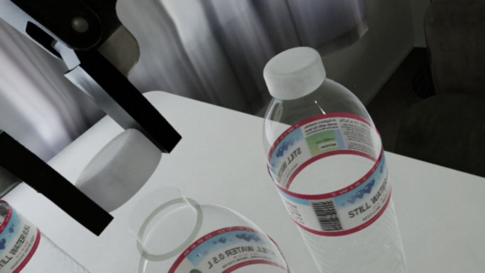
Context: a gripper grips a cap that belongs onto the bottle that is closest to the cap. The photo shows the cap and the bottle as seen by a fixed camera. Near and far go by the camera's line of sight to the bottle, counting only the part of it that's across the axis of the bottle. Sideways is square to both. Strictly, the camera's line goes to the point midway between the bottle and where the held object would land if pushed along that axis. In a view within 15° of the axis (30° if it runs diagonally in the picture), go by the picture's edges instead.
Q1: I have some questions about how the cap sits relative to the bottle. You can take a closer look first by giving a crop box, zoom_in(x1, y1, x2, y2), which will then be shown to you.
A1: zoom_in(40, 103, 210, 273)
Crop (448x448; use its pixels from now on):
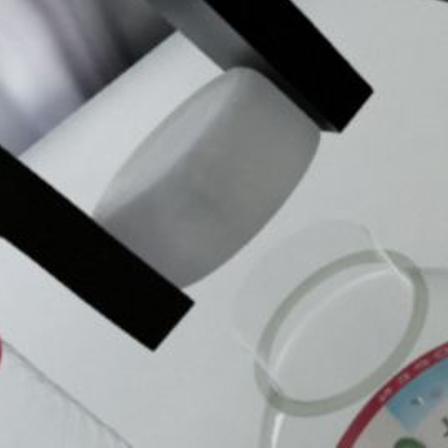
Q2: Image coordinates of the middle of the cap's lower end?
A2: x=240, y=201
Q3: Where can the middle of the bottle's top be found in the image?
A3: x=302, y=282
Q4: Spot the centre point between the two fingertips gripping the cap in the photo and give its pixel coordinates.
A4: x=248, y=205
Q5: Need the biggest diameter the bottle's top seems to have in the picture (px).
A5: 169
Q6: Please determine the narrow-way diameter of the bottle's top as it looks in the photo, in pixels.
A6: 98
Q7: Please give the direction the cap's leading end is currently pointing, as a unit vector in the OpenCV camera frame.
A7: [0.61, 0.68, 0.41]
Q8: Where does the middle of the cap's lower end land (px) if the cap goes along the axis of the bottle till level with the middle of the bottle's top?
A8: x=306, y=280
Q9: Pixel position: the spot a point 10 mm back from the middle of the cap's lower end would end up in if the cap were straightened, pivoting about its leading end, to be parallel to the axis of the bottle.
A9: x=195, y=147
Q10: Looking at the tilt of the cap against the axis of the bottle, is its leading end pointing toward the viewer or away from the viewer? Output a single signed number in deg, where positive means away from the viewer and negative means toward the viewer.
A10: -15
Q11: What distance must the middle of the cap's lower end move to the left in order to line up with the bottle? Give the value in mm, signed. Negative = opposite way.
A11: 1
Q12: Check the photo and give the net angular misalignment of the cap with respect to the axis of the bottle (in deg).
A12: 17
